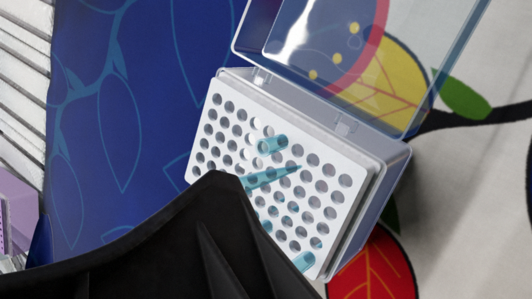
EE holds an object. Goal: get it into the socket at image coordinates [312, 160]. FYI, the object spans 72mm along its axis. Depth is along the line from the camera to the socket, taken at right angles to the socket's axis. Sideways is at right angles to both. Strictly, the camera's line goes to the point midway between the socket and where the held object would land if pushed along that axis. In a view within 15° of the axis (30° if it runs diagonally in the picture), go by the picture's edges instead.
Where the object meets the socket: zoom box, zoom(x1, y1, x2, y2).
zoom(260, 110, 360, 210)
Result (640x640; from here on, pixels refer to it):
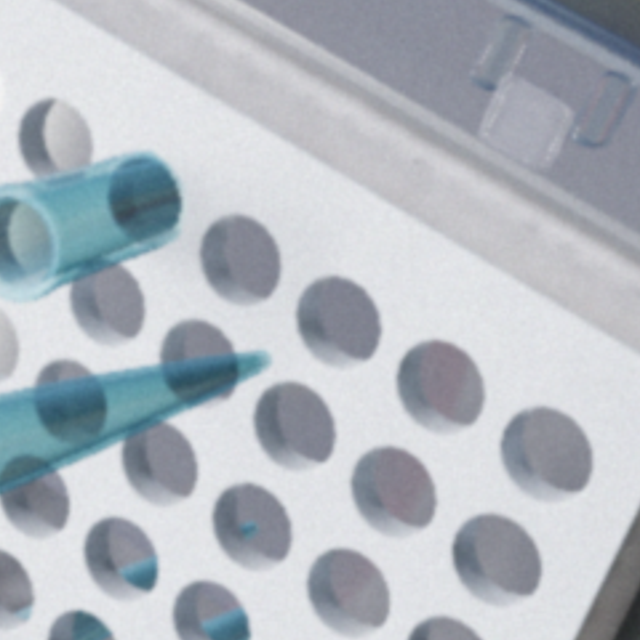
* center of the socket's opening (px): (338, 323)
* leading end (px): (263, 359)
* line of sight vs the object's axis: 31°
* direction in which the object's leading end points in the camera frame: [0.56, -0.12, 0.82]
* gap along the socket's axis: 20.3 mm
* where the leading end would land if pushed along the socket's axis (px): (394, 305)
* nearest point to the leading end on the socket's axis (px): (205, 378)
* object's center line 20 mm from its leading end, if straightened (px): (114, 421)
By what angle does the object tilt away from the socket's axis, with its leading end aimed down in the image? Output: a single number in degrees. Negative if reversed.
3
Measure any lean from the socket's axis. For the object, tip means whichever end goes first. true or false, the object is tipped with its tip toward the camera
false
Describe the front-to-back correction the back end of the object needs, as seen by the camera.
Leaning away from the camera
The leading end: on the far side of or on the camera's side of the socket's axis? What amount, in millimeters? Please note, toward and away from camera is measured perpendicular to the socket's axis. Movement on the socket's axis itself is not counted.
5.7 mm to the camera's side
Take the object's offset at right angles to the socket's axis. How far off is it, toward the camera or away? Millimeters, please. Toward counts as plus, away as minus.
+5.7 mm
